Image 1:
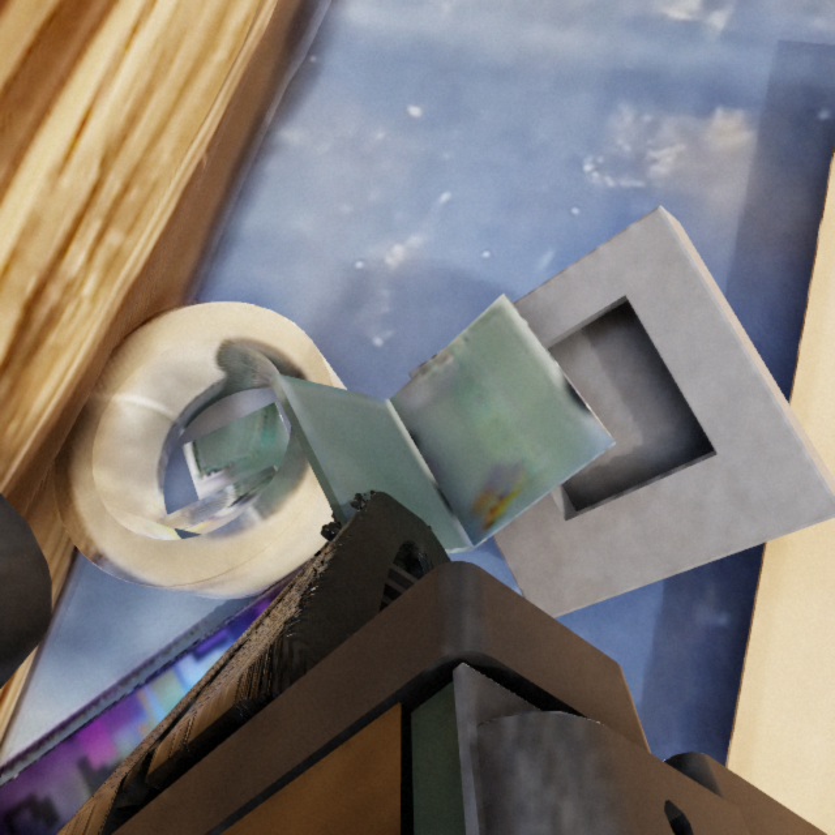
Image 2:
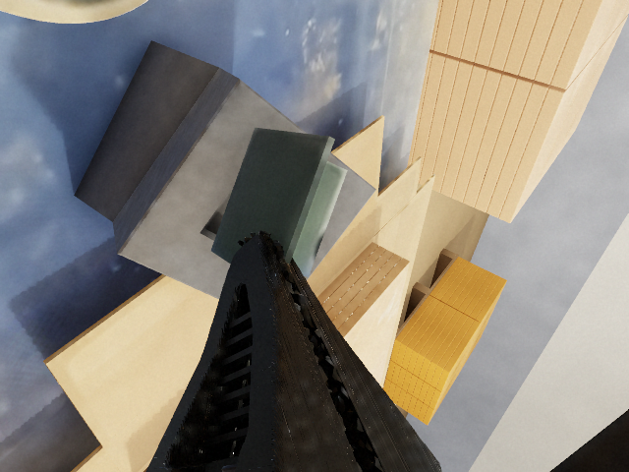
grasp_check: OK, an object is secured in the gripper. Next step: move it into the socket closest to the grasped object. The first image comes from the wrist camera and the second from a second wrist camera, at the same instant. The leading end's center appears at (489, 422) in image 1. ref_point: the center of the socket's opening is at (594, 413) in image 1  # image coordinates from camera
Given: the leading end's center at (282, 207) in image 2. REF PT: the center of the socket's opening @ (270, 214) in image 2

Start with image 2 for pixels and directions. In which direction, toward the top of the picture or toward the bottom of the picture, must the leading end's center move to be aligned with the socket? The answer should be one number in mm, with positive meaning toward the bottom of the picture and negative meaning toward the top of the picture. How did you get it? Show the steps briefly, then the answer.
Leading end at (282, 207), socket at (270, 214)
Gap along the axis ≈ 30.2 mm
Pushed straight in, it lands at (257, 180)
Its miss has a component of 35.1 px toward the top of the picture
Scale that way ≈ 2.13 px/mm
Offset = 35.1 / 2.13 = 16.5 mm
So: +16.5

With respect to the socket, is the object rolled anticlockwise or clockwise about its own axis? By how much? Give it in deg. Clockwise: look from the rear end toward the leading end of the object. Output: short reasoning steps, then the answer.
Across its leading end, its midline runs from (261, 264) to (302, 150)
Matched to the socket, that would run from (252, 260) to (311, 155)
So it's rolled about 11° anticlockwise
So: anticlockwise, 11°

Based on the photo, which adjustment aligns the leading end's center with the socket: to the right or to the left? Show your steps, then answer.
Leading end at (282, 207), socket at (270, 214)
Gap along the axis ≈ 30.2 mm
Pushed straight in, it lands at (257, 180)
Its miss has a component of 11.2 px to the left
Scale that way ≈ 2.23 px/mm
Offset = 11.2 / 2.23 = 5.0 mm
So: right

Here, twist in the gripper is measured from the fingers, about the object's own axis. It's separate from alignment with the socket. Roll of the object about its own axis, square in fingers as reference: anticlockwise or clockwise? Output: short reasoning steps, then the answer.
Across its leading end, its midline runs from (261, 264) to (302, 150)
Square in the fingers, that would run from (263, 264) to (301, 149)
So it's rolled about 2° clockwise
So: clockwise

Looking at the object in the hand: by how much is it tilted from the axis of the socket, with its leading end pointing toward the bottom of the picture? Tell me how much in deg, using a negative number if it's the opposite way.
+9

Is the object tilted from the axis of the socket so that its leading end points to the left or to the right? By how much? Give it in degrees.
left, 11°

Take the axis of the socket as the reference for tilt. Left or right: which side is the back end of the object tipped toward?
Right

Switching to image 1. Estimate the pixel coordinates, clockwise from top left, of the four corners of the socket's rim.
(489, 378), (625, 294), (717, 454), (565, 521)

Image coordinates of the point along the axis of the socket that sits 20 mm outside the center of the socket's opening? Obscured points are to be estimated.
(572, 422)

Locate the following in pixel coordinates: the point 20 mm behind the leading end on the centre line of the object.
(446, 412)

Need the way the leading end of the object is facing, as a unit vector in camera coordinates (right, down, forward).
[0.56, 0.12, 0.82]

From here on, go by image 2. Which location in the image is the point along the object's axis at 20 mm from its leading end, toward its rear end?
(312, 218)

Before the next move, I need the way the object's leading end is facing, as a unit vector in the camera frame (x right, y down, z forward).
[-0.57, -0.24, 0.79]

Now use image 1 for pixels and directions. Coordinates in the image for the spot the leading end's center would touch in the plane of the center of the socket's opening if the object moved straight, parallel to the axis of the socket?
(532, 408)
